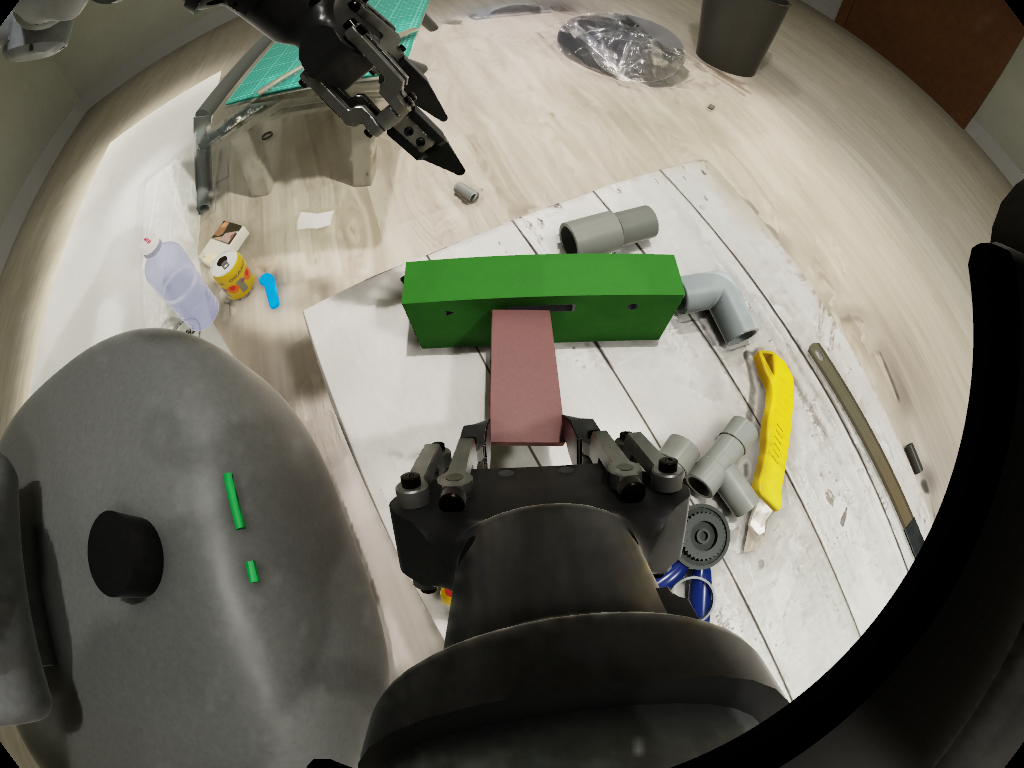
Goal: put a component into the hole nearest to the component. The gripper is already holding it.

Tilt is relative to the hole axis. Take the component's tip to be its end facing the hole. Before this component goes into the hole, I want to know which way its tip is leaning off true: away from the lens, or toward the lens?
Away from the lens
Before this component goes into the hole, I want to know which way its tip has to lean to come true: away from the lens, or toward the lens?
Toward the lens
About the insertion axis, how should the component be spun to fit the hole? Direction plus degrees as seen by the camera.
CCW 6°
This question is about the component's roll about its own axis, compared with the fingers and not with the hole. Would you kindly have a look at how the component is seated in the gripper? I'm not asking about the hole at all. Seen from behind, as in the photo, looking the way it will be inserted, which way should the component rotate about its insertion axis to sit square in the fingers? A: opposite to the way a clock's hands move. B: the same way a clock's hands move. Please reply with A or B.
A
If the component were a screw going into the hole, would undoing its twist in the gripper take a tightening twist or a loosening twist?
It would take a loosening twist of 6 degrees.
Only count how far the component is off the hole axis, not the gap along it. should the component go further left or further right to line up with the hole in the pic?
further right
